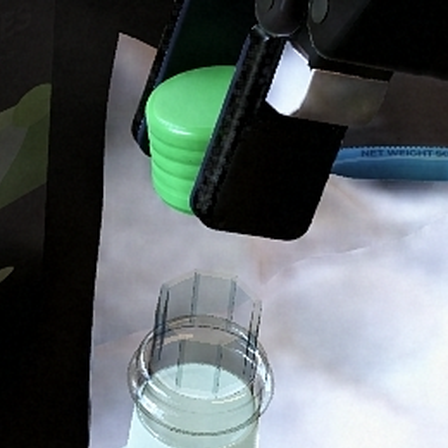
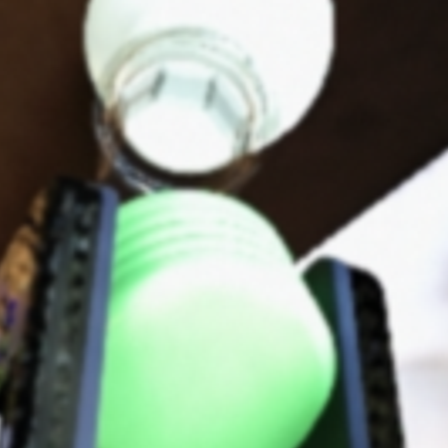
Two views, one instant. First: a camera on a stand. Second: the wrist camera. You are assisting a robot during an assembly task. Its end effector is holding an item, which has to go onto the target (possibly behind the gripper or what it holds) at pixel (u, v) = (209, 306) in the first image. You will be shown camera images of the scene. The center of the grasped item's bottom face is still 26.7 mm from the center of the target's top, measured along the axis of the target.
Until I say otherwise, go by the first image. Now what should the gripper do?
Swing the item's tail end 10° right and 11° towards the camera, pivoting on its leading end. Shift the item 5.2 mm towards the camera. Then slide it straight on.
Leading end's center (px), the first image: (224, 182)
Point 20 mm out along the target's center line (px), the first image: (218, 228)
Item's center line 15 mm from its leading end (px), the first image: (217, 110)
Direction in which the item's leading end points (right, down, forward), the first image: [0.05, 0.81, 0.59]
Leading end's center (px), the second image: (174, 293)
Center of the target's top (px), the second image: (169, 166)
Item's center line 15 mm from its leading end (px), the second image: (198, 374)
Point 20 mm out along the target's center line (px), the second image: (150, 231)
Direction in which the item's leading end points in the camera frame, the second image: [-0.09, -0.45, 0.89]
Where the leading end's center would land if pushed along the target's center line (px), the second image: (194, 196)
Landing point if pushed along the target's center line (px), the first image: (212, 287)
